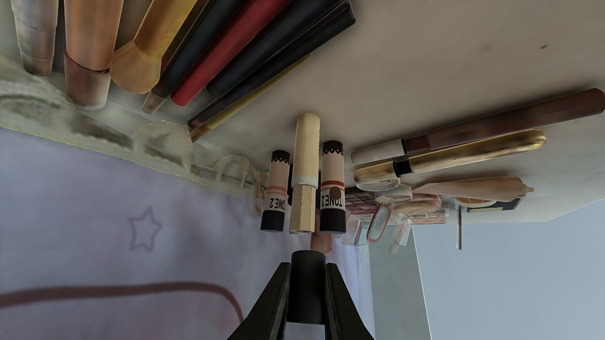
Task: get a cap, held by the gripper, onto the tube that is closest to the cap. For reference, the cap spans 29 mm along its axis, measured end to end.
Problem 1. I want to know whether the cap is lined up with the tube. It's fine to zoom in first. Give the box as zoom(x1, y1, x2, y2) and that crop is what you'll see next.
zoom(220, 210, 350, 340)
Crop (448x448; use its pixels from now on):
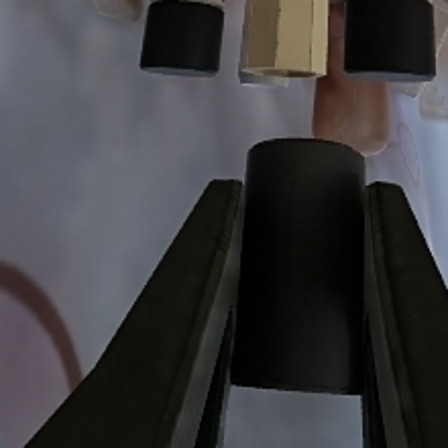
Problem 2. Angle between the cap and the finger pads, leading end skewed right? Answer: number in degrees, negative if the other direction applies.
0.0
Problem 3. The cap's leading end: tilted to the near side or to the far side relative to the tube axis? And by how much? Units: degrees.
14.3 degrees to the far side
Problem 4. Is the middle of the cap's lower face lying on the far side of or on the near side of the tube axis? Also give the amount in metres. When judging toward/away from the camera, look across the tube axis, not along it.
Can't tell exactly from this view: somewhere between 0.0110 m to the near side and 0.0020 m to the far side. I'd look again from closer, or from another side.
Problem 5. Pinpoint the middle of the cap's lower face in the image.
(306, 153)
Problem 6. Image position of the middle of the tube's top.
(283, 73)
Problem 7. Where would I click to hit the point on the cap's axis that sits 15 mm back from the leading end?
(301, 264)
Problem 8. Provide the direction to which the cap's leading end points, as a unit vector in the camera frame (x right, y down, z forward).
[0.06, -0.78, 0.62]
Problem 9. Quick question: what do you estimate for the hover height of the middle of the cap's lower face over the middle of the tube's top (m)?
0.0118
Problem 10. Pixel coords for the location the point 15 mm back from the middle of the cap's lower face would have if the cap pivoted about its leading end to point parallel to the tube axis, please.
(301, 264)
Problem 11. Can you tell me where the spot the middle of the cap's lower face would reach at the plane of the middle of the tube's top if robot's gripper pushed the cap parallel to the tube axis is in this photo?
(309, 74)
